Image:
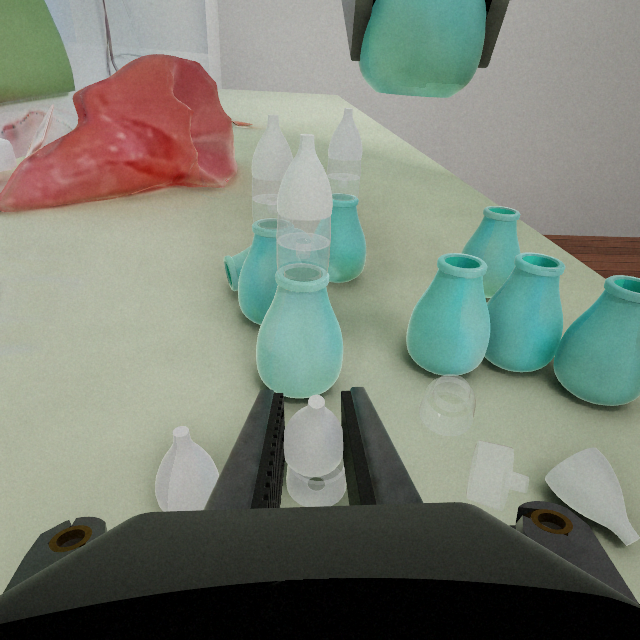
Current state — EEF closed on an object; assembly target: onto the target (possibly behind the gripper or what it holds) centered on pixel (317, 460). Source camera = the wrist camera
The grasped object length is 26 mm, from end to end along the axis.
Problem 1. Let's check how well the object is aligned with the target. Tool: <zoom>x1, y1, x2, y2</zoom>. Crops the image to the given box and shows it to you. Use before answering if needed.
<zoom>250, 360, 410, 520</zoom>
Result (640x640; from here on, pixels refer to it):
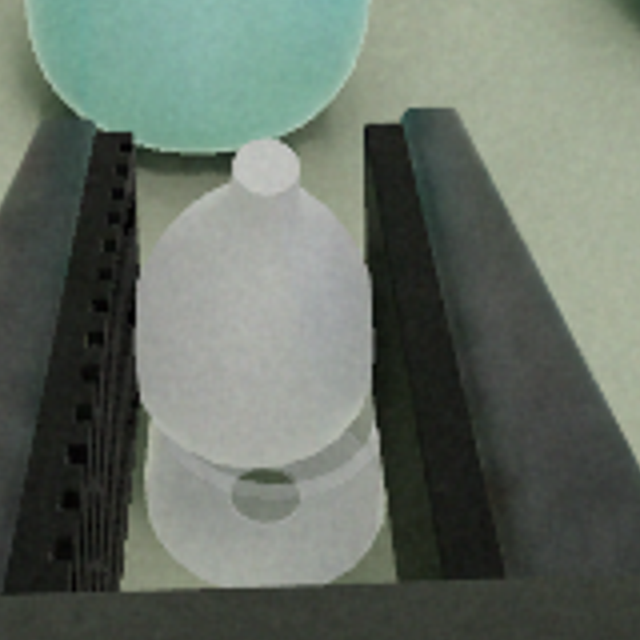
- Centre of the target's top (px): (271, 400)
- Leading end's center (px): (252, 352)
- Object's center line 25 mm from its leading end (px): (266, 174)
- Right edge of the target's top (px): (391, 408)
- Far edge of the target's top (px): (276, 314)
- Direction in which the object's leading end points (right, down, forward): [-0.05, 0.70, 0.71]
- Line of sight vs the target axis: 43 degrees
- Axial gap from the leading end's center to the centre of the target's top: 4.7 mm
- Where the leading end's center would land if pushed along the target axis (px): (250, 395)
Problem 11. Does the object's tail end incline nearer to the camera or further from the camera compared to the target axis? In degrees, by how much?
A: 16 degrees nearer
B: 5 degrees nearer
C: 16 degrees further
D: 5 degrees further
A
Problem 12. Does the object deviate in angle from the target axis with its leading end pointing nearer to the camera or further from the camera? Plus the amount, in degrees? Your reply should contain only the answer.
Further, 16 degrees
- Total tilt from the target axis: 16 degrees
